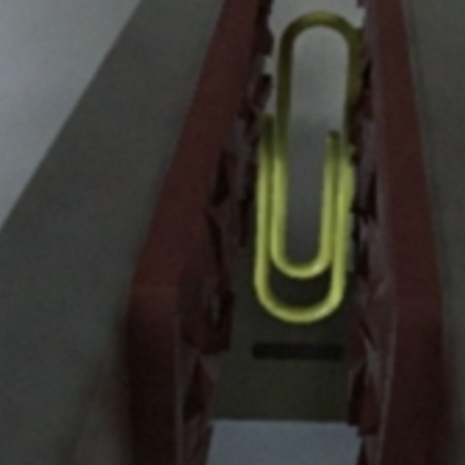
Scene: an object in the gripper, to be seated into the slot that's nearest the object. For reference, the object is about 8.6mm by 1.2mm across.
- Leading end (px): (297, 320)
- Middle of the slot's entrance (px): (298, 351)
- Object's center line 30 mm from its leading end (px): (313, 43)
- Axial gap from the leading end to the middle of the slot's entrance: 0.0021 m
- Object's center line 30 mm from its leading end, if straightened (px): (314, 54)
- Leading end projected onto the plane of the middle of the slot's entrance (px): (296, 335)
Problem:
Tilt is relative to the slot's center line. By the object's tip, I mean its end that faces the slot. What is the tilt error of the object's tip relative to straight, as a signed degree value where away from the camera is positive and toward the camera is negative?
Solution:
-4°
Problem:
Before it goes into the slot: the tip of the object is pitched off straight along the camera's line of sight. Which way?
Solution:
Toward the lens
